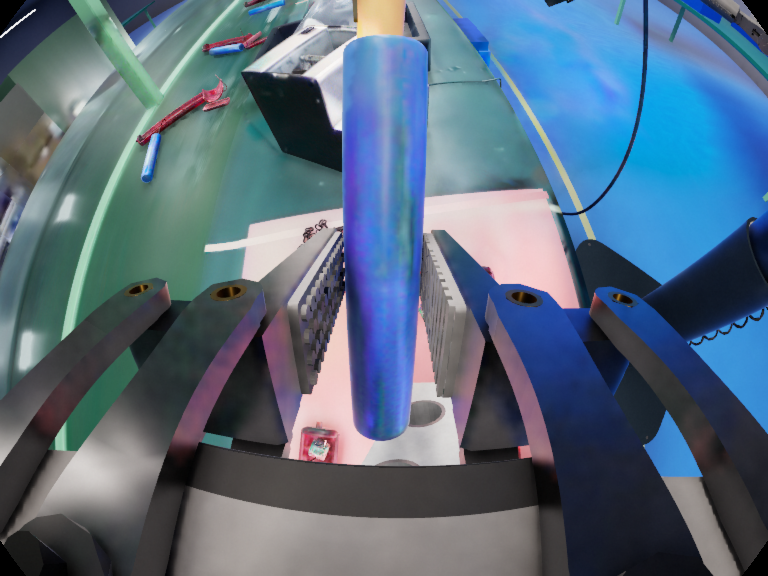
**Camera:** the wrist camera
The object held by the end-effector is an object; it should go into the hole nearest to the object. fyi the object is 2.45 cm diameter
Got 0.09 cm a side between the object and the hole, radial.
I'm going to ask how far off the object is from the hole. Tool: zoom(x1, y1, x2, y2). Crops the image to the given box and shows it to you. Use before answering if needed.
zoom(230, 210, 580, 560)
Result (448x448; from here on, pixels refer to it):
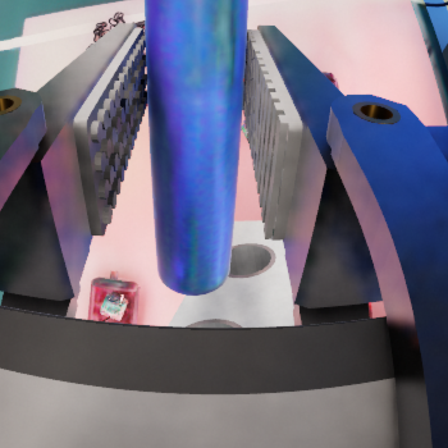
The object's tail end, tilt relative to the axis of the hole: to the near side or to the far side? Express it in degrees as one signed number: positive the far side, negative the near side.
-15
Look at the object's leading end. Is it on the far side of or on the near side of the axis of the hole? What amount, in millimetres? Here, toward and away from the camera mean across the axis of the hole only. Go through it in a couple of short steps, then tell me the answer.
Leading end at (193, 272), hole at (209, 345)
Gap along the axis ≈ 33.7 mm
Pushed straight in, it lands at (207, 339)
Its miss has a component of 5.8 px to the far side
Scale that way ≈ 1.73 px/mm
Offset = 5.8 / 1.73 = 3.4 mm
Answer: far side, 3.4 mm
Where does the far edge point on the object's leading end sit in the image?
(189, 248)
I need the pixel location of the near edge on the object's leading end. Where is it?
(197, 298)
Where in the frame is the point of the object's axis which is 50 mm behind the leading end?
(194, 148)
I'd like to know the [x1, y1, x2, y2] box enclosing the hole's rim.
[174, 322, 244, 370]
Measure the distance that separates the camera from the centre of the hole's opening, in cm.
16.3 cm
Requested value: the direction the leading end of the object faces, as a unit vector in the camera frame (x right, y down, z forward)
[-0.01, 0.92, 0.40]
